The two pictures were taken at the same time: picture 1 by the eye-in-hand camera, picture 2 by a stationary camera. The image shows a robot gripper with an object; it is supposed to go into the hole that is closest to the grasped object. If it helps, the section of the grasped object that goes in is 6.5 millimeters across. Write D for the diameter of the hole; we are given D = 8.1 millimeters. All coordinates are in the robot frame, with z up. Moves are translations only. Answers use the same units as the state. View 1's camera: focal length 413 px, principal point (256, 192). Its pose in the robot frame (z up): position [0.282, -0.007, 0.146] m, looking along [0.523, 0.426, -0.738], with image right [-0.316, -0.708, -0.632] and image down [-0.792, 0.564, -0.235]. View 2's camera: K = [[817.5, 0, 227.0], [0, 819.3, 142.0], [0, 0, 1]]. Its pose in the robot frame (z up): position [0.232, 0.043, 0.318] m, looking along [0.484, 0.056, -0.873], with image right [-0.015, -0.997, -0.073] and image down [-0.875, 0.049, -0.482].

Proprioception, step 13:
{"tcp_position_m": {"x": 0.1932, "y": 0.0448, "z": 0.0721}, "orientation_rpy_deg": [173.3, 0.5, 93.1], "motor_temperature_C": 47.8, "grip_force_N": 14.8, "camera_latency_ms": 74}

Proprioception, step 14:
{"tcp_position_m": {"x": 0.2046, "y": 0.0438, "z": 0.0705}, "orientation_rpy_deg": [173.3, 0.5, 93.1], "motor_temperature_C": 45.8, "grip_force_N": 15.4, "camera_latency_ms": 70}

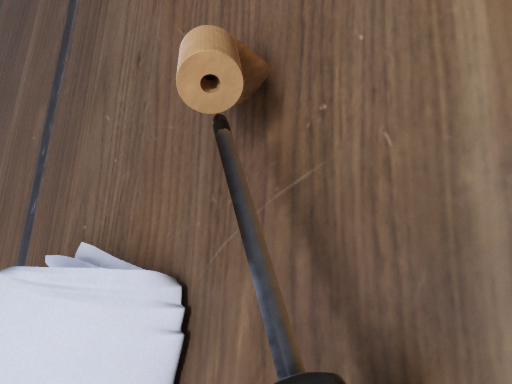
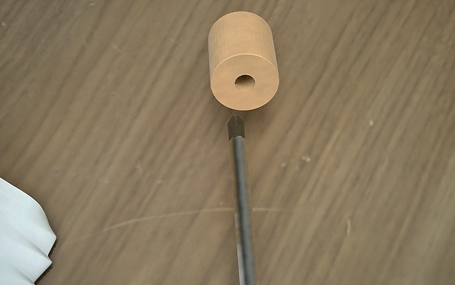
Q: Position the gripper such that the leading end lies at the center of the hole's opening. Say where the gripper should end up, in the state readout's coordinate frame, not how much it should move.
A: {"x": 0.2172, "y": 0.0394, "z": 0.0745}
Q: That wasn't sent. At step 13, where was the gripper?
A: {"x": 0.1932, "y": 0.0448, "z": 0.0721}
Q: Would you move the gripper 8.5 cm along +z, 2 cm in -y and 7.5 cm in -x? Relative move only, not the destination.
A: {"x": -0.0750, "y": -0.0200, "z": 0.0850}
